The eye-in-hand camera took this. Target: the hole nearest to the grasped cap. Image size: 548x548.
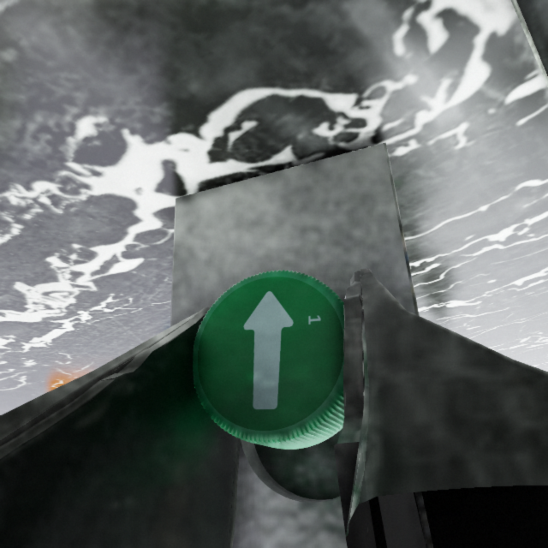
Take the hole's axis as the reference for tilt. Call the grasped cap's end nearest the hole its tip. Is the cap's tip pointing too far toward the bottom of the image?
Yes
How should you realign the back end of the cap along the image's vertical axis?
Tilt it down
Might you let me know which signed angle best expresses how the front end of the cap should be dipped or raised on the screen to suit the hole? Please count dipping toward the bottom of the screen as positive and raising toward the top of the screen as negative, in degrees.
-2°
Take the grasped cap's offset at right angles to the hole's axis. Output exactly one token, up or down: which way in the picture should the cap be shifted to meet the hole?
down
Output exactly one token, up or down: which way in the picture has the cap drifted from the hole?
up
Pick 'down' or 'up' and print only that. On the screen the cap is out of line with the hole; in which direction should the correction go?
down
